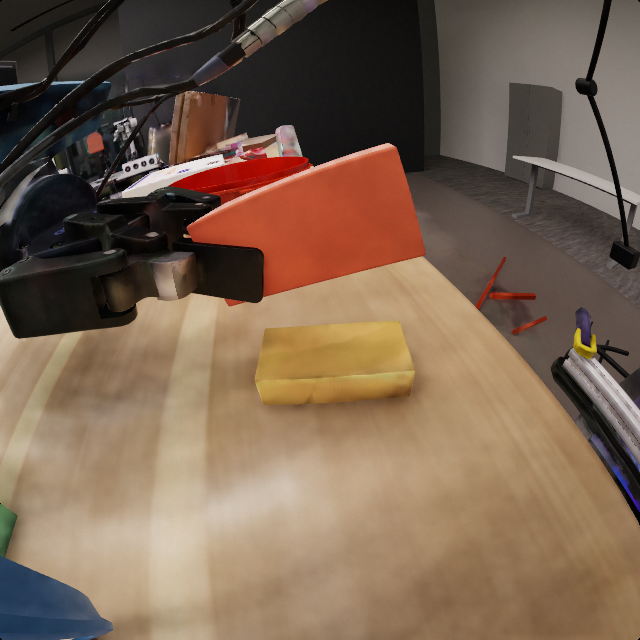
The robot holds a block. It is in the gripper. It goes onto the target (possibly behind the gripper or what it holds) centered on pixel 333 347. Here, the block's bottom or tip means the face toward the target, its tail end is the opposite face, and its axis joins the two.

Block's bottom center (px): (324, 263)
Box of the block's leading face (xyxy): [228, 224, 426, 309]
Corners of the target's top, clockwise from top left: (264, 327), (400, 318), (416, 371), (252, 380)
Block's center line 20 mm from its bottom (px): (306, 217)
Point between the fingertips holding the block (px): (276, 256)
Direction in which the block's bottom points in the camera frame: [0.35, 0.80, 0.48]
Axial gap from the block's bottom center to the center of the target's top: 45.2 mm
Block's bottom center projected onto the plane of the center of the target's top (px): (332, 347)

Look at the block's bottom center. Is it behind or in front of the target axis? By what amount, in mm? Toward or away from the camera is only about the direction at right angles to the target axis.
0.0 mm

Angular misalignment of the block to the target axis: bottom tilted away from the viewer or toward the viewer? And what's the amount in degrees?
7° toward

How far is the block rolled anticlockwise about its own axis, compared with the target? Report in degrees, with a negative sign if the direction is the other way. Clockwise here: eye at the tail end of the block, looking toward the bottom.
-8

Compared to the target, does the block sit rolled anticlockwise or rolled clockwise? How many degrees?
8° clockwise

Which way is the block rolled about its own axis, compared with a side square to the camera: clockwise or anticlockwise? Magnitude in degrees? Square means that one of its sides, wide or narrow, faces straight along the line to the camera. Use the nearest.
17° clockwise

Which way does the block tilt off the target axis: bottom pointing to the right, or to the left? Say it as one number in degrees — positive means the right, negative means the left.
16
